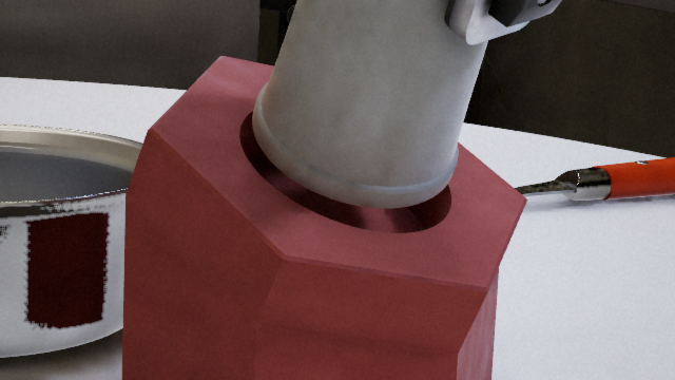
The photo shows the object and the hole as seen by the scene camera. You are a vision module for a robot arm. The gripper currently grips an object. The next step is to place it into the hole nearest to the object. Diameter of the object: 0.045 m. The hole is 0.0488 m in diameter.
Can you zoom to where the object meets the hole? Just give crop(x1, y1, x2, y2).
crop(140, 0, 510, 370)
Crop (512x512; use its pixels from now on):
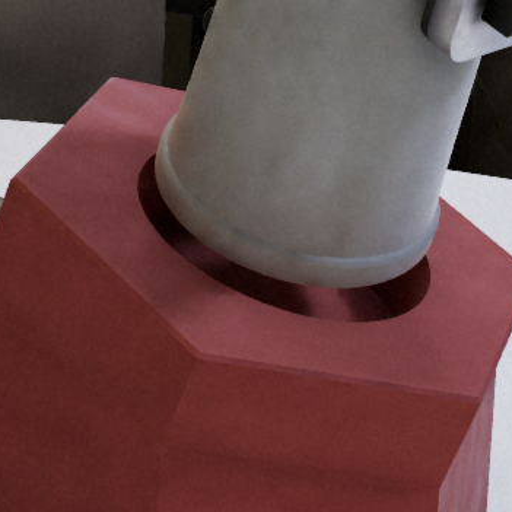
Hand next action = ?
Tilt the object's rear end 4° right and 6° to the far side, pivoting on its leading end. Then slide it straight in.
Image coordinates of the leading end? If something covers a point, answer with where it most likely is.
[293, 200]
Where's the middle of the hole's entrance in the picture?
[285, 227]
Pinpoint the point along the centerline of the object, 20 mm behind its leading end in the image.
[327, 96]
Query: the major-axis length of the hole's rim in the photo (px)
311
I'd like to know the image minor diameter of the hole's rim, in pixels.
148
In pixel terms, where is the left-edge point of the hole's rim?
[141, 167]
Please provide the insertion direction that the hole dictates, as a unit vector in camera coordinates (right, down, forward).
[-0.33, 0.81, 0.49]
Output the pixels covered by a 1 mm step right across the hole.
6.4
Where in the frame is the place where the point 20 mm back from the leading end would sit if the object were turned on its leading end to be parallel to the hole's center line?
[337, 93]
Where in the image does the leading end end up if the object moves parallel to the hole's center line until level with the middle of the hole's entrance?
[283, 223]
